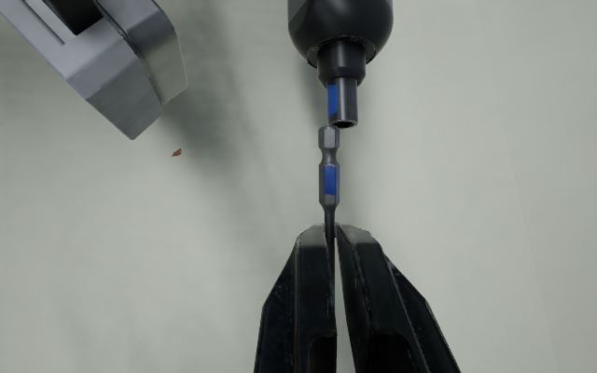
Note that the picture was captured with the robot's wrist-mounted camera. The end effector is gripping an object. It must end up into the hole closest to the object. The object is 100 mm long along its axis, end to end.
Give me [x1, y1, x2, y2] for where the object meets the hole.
[270, 110, 380, 220]
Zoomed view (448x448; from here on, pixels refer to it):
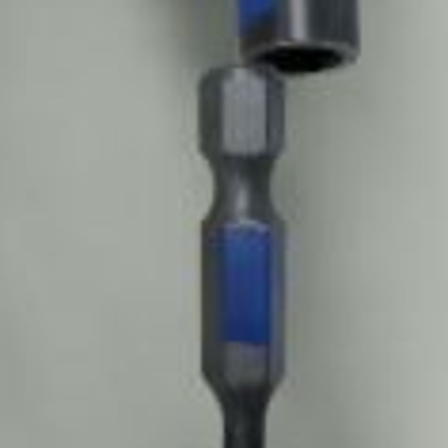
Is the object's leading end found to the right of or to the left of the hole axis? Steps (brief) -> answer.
Leading end at (241, 67), hole at (299, 61)
Gap along the axis ≈ 1.2 mm
Pushed straight in, it lands at (241, 52)
Its miss has a component of 57.7 px to the left
Scale that way ≈ 12.19 px/mm
Offset = 57.7 / 12.19 = 4.7 mm
=> Left
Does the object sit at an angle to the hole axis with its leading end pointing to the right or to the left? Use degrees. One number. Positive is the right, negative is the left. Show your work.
Leading end at (241, 67)
20 mm back along its center line: (243, 310)
If it were straight, that would be at (247, 311)
The difference has a component of 6.0 px to the left
At about 12.27 px/mm, that's 6.0 / 12.27 = 0.5 mm
Its tail end leans asin(0.5 / 20) = 1° that way, so its leading end points to the right
=> 1
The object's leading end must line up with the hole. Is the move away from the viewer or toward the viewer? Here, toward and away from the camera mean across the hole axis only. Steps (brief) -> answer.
Leading end at (241, 67), hole at (299, 61)
Gap along the axis ≈ 1.2 mm
Pushed straight in, it lands at (241, 52)
Its miss has a component of 12.3 px toward the viewer
Scale that way ≈ 3.47 px/mm
Offset = 12.3 / 3.47 = 3.5 mm
=> Away
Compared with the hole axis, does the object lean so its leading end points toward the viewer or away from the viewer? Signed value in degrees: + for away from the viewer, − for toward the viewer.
-13
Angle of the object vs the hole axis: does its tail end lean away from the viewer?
Yes
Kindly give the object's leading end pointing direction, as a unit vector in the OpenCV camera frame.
[-0.02, -0.99, -0.14]
